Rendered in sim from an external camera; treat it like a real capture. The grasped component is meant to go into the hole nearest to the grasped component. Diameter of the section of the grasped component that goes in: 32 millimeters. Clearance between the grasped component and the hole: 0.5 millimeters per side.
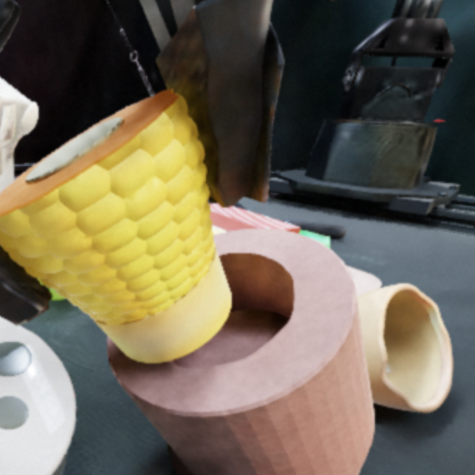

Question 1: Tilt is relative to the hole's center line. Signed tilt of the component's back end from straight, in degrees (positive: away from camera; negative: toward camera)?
+5°
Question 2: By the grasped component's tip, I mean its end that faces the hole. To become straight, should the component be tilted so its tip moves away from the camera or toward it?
It should be tilted so its tip moves away from the camera.
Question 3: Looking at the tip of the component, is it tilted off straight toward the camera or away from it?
Toward
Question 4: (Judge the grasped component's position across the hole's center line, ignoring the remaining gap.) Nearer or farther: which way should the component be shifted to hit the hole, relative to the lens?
Farther
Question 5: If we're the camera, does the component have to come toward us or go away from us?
away from us
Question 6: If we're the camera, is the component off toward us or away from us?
toward us
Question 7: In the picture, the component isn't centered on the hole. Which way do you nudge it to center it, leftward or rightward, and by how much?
Rightward, 8.6 mm
